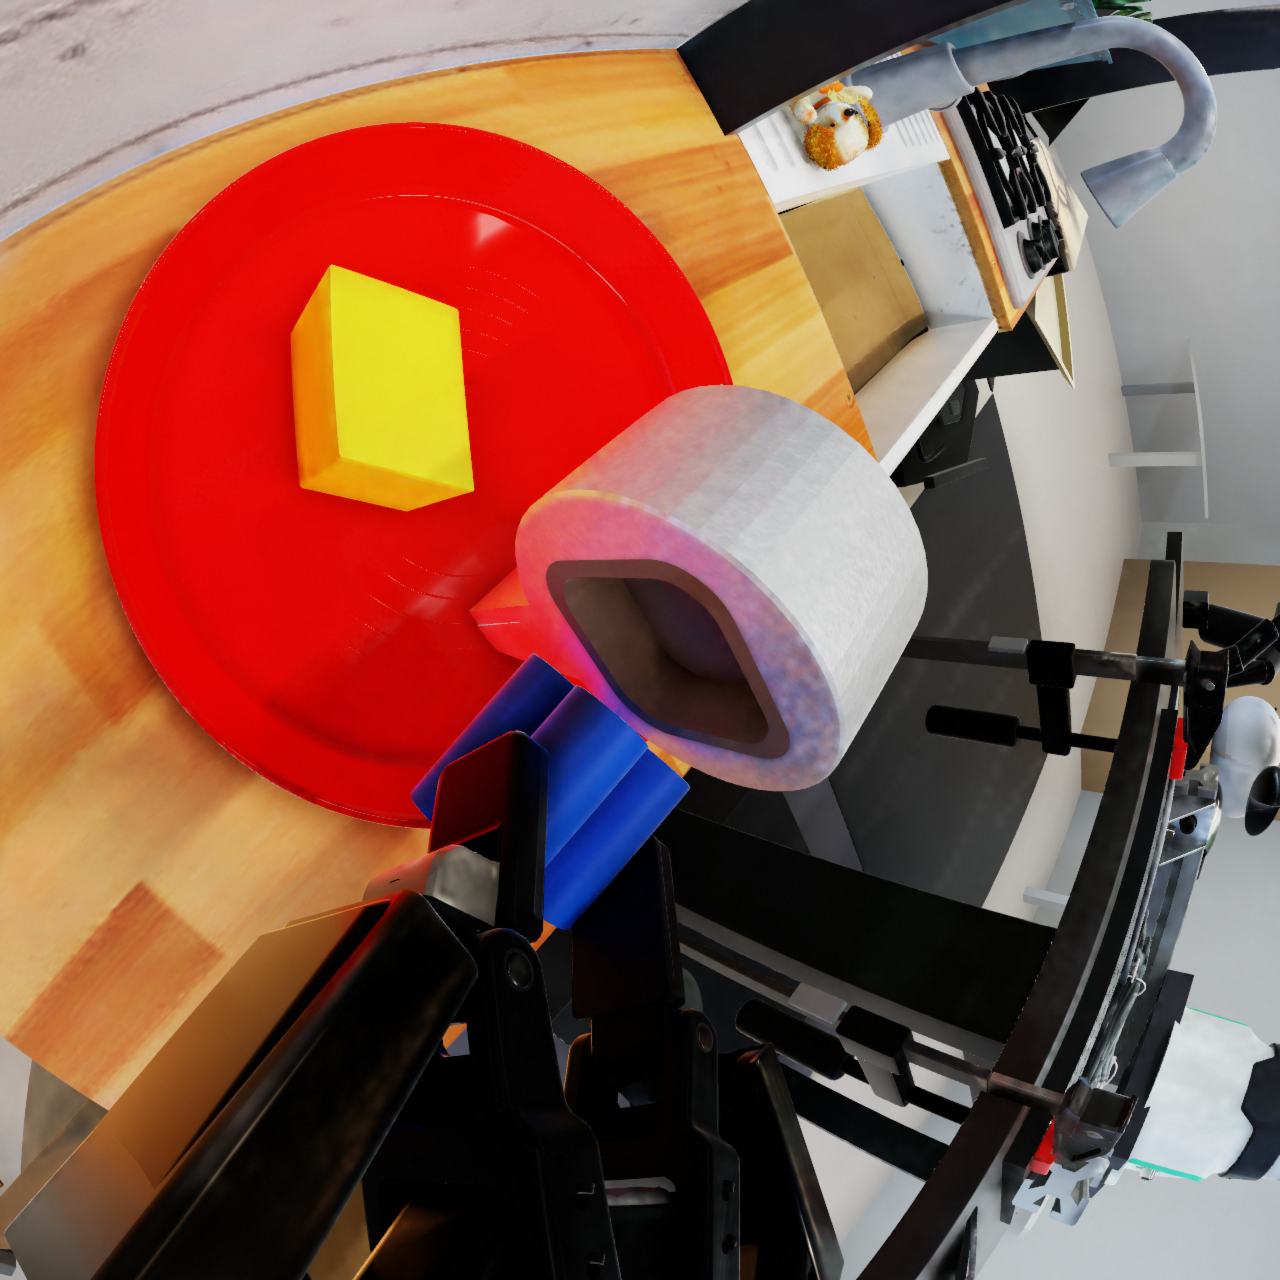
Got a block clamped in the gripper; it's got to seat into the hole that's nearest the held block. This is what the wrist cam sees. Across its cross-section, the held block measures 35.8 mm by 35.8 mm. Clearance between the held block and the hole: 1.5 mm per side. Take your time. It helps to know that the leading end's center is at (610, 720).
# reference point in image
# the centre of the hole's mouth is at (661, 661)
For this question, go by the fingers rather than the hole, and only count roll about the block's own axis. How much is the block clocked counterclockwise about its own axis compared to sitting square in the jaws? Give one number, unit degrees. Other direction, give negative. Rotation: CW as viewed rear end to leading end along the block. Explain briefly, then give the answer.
Across its leading end, its midline runs from (561, 672) to (651, 761)
Square in the fingers, that would run from (556, 668) to (657, 765)
So it's rolled about 7° clockwise
Answer: -7

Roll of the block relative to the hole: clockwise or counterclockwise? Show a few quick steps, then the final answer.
Across its leading end, its midline runs from (561, 672) to (651, 761)
Matched to the hole, that would run from (556, 668) to (657, 765)
So it's rolled about 7° clockwise
Answer: clockwise

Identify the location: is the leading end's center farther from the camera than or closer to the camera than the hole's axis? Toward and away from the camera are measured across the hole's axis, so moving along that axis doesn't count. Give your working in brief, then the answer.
Leading end at (610, 720), hole at (661, 661)
Gap along the axis ≈ 7.4 mm
Pushed straight in, it lands at (632, 696)
Its miss has a component of 45.0 px farther from the camera
Scale that way ≈ 2.15 px/mm
Offset = 45.0 / 2.15 = 20.9 mm
Answer: farther

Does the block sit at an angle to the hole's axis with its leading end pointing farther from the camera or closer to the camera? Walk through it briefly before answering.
If it were straight, the block would be seen about 70° from end-on
It's seen about 86° from end-on
Its rear end leans 86 - 70 = 16° farther from the camera, so its leading end points closer to the camera
Answer: closer

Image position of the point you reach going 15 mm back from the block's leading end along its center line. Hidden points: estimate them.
(563, 775)

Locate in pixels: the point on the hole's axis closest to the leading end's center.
(637, 690)
